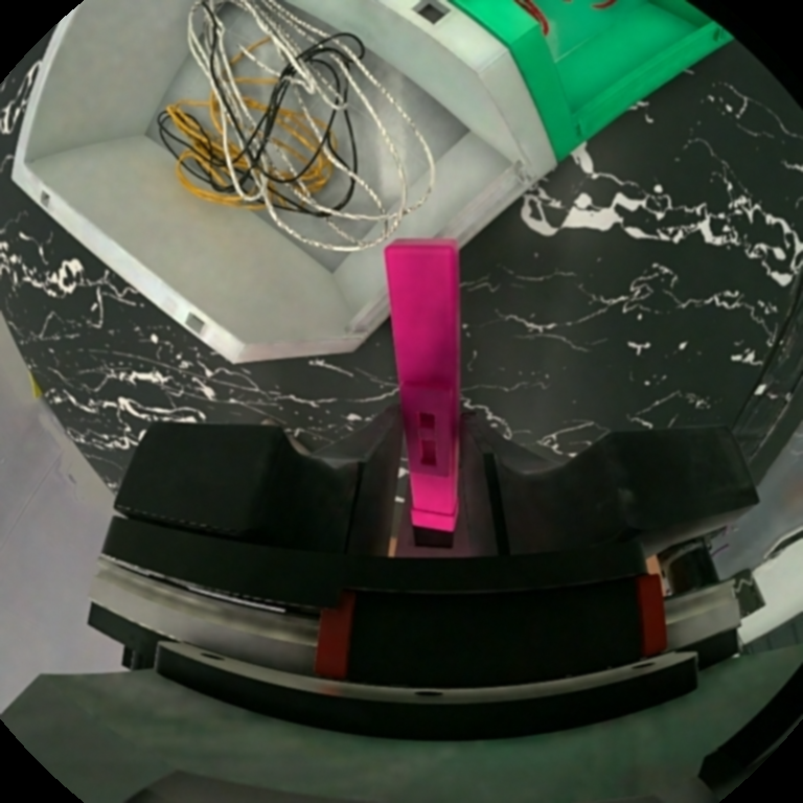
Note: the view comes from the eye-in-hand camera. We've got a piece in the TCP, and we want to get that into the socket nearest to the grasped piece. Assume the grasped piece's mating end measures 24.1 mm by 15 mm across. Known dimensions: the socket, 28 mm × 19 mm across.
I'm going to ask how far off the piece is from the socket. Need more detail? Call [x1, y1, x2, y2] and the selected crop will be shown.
[370, 380, 540, 550]
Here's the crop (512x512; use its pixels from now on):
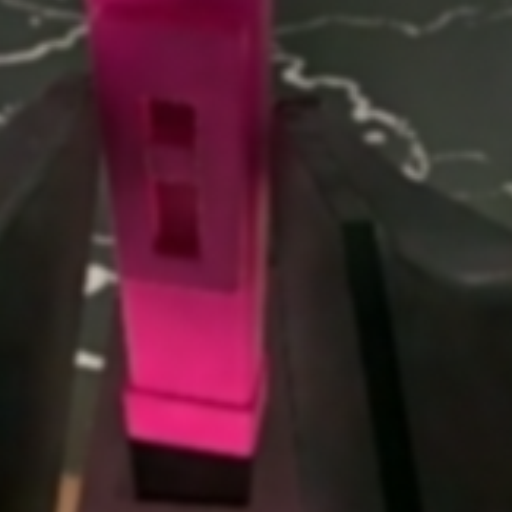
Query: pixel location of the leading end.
[197, 416]
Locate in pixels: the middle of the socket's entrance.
[186, 465]
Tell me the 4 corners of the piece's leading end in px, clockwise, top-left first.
[146, 376], [265, 394], [251, 459], [127, 438]
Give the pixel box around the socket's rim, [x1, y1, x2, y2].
[113, 422, 256, 508]
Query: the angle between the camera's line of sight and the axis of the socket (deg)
29°
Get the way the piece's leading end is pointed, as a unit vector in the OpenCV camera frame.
[0.09, 0.77, 0.63]
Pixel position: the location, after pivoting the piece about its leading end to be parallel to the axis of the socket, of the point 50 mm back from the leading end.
[190, 252]
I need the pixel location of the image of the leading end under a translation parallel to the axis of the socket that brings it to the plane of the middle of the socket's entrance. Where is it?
[199, 464]
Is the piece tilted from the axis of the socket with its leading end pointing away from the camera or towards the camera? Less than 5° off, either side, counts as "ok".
ok
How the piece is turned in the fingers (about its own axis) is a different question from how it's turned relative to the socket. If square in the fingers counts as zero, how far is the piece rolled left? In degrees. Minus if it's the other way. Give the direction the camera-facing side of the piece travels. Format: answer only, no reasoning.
+12
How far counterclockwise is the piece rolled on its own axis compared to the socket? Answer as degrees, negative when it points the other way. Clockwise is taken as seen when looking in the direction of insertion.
-7
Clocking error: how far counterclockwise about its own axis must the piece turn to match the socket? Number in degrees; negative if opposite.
+7
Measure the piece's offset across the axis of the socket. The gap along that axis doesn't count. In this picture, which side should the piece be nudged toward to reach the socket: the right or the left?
It should be nudged toward the left.
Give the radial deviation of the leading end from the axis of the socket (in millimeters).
2.8 mm
